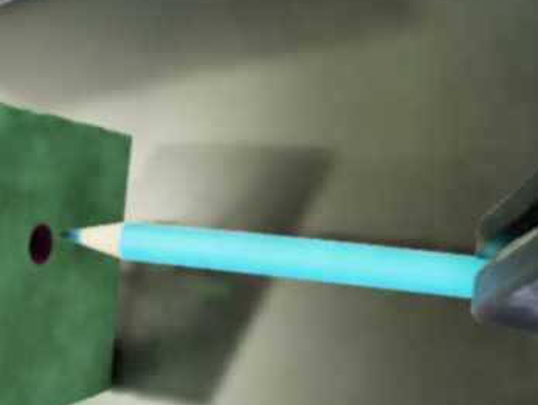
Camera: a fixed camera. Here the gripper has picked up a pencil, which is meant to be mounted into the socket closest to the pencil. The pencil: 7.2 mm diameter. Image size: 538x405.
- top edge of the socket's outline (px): [43, 224]
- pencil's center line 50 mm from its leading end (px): [311, 259]
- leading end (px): [60, 234]

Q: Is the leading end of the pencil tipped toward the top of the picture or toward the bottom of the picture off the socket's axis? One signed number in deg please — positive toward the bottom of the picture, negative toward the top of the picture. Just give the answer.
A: 1
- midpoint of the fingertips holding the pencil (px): [525, 285]
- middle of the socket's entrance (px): [40, 244]
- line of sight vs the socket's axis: 55 degrees

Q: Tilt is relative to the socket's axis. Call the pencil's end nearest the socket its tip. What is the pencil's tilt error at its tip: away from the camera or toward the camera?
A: The tip is off by 4° toward the camera.
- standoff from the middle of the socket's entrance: 4.1 mm
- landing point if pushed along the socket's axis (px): [43, 232]
